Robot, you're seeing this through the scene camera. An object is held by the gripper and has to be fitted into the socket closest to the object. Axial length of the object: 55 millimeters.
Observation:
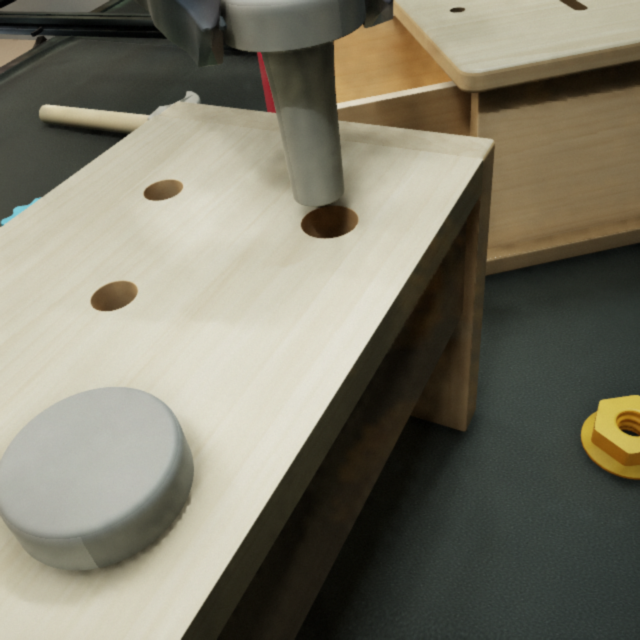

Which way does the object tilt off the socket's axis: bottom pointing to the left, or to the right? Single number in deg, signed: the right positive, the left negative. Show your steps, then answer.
Bottom at (319, 193)
50 mm back along its center line: (290, 3)
If it were straight, that would be at (293, 4)
The difference has a component of 2.8 px to the left
At about 4.35 px/mm, that's 2.8 / 4.35 = 0.6 mm
Its top leans asin(0.6 / 50) = 1° that way, so its bottom points to the right
Final answer: 1
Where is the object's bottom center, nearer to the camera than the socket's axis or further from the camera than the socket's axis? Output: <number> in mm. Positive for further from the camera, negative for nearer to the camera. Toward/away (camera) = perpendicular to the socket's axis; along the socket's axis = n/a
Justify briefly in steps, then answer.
Bottom at (319, 193), socket at (329, 221)
Gap along the axis ≈ 5.8 mm
Pushed straight in, it lands at (321, 211)
Its miss has a component of 11.4 px further from the camera
Scale that way ≈ 1.95 px/mm
Offset = 11.4 / 1.95 = 5.8 mm
Final answer: 5.8
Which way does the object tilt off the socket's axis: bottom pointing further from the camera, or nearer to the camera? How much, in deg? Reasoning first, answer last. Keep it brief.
If it were straight, the object would be seen about 59° from end-on
It's seen about 60° from end-on
Its top leans 60 - 59 = 1° further from the camera, so its bottom points nearer to the camera
Final answer: nearer, 1°
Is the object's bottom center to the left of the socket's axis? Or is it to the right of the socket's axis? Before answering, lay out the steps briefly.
Bottom at (319, 193), socket at (329, 221)
Gap along the axis ≈ 5.8 mm
Pushed straight in, it lands at (321, 211)
Its miss has a component of 6.8 px to the left
Scale that way ≈ 3.57 px/mm
Offset = 6.8 / 3.57 = 1.9 mm
Final answer: left
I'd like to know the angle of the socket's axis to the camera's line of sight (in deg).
57°
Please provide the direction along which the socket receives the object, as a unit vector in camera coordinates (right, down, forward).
[0.11, 0.74, 0.66]
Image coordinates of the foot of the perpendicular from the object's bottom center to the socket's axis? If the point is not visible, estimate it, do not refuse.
(327, 203)
